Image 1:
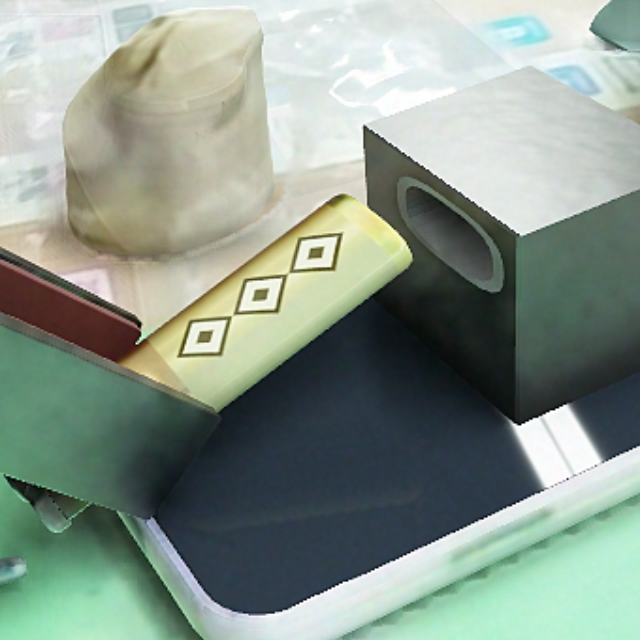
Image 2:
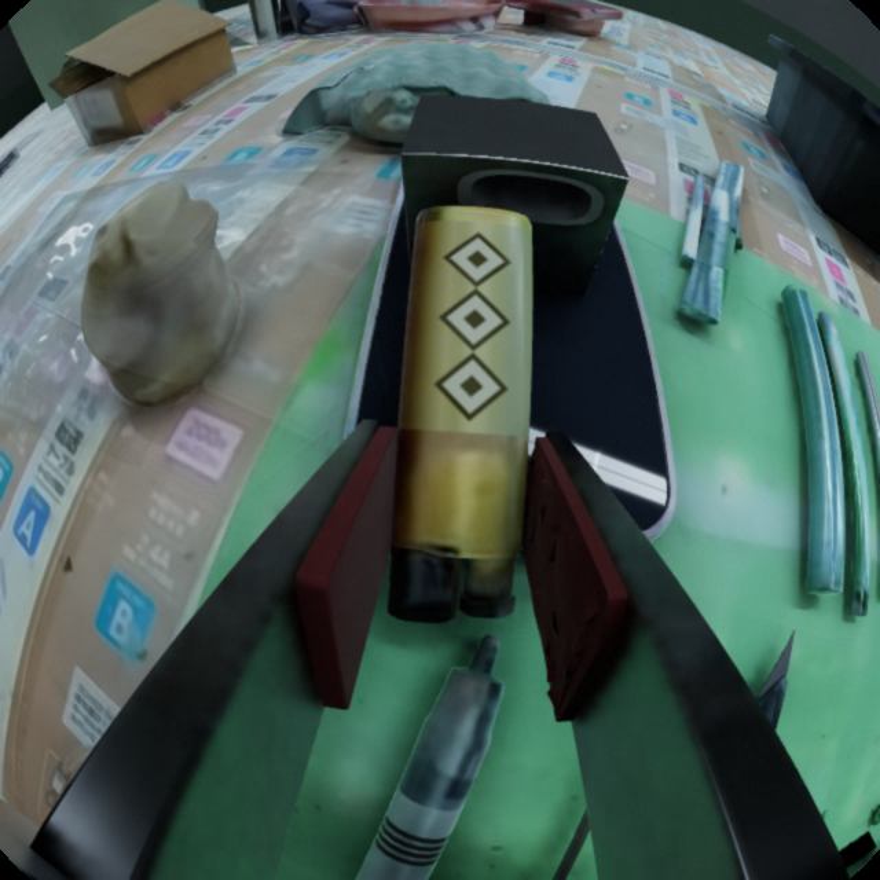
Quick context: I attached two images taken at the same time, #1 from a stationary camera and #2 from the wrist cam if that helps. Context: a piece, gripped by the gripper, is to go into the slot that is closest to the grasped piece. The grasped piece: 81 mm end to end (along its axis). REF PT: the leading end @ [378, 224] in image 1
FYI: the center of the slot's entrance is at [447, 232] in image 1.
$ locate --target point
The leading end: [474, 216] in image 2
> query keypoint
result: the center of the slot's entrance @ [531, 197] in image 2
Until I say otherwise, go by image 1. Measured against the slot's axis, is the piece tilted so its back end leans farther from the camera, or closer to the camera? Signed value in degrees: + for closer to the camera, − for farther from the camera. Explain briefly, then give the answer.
If it were straight, the piece would be seen about 65° from end-on
It's seen about 77° from end-on
Its back end leans 77 - 65 = 12° farther from the camera, so its leading end points closer to the camera
So: -12

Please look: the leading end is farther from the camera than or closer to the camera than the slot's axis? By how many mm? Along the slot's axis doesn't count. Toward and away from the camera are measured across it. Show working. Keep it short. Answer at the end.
Image 1: leading end at [378, 224], slot at [447, 232]
Image 2: leading end at [474, 216], slot at [531, 197]
Let g be the gap along the axis, d the offset away from image 1's camera, and s the offset downward in image 1
s ≈ -5.9 mm
In image 1 it looks 11.0 mm out along the axis: 0.89 g + 0.46 d + 0.01 s = 11.0
In image 2 it looks -12.5 mm across the axis (right is positive): -0.93 d + 0.37 s = -12.5
Solving: g = 6.7 mm, d = 11.1 mm
So: farther, 11.1 mm

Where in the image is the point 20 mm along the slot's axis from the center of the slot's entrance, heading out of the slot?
[349, 271]

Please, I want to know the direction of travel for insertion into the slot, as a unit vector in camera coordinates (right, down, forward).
[0.89, -0.35, 0.28]

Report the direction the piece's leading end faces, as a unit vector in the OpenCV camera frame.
[0.80, -0.60, 0.08]

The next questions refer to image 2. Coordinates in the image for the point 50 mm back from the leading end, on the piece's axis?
[462, 455]

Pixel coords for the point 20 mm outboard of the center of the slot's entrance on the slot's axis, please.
[539, 255]

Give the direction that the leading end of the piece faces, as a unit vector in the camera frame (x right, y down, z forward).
[0.06, -1.00, 0.05]

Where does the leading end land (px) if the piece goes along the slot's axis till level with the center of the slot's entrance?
[475, 199]

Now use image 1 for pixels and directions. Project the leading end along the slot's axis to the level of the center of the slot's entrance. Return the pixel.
[409, 212]
